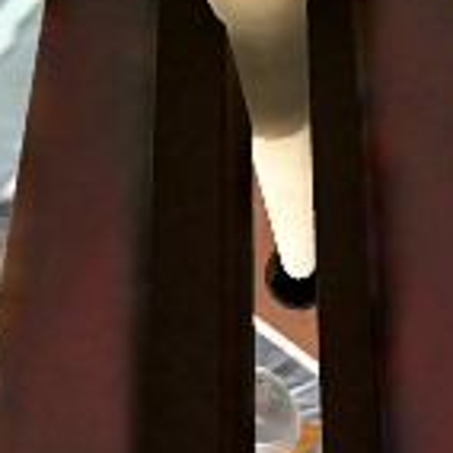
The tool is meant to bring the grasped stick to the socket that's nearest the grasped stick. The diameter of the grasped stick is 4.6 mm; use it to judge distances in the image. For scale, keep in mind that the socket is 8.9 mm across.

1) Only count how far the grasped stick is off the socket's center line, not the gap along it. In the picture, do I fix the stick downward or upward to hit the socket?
Fix it downward in the picture.
